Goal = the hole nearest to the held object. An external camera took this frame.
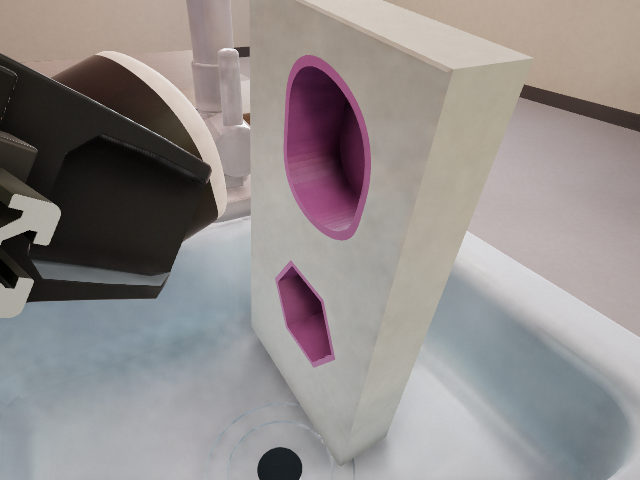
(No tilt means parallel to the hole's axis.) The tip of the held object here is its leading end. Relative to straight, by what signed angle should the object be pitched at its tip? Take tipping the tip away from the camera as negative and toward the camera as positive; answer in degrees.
+11°

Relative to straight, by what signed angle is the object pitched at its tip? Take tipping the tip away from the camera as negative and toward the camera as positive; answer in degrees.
-11°

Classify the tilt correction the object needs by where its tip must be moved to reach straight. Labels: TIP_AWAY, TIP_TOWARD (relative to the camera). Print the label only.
TIP_TOWARD

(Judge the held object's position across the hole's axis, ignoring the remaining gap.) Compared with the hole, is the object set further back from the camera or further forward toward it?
Further forward

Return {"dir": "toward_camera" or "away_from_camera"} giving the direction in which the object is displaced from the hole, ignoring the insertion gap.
{"dir": "toward_camera"}

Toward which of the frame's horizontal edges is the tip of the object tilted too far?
Toward the top edge

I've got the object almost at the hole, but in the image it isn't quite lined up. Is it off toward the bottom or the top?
top
